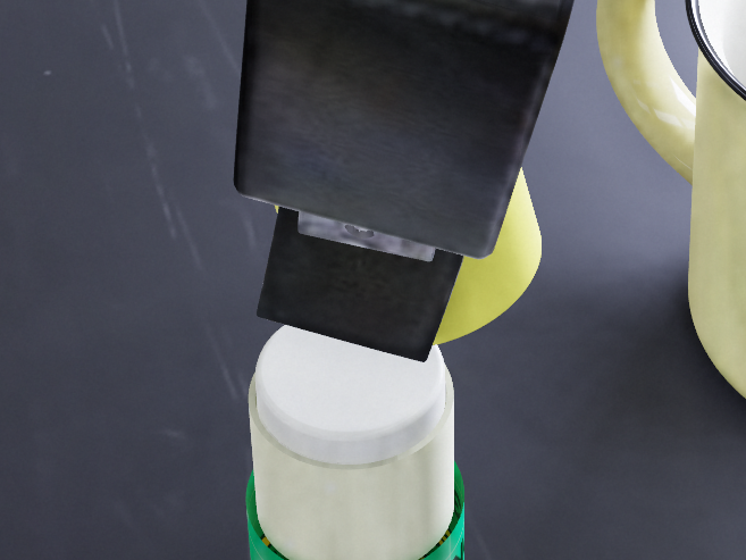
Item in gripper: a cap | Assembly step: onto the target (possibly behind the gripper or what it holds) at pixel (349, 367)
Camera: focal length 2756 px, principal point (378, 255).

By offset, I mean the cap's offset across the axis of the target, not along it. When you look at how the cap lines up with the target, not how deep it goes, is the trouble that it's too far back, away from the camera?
No

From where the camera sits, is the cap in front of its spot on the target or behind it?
in front

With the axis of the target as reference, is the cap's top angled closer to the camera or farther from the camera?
Farther

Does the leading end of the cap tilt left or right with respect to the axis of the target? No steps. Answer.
Right

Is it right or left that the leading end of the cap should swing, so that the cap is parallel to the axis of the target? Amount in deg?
Left, 13 deg

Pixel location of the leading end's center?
(423, 265)

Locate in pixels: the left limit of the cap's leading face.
(306, 288)

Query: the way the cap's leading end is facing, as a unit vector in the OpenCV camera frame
[0.24, 0.73, 0.64]

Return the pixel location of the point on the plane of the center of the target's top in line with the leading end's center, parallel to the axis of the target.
(425, 371)
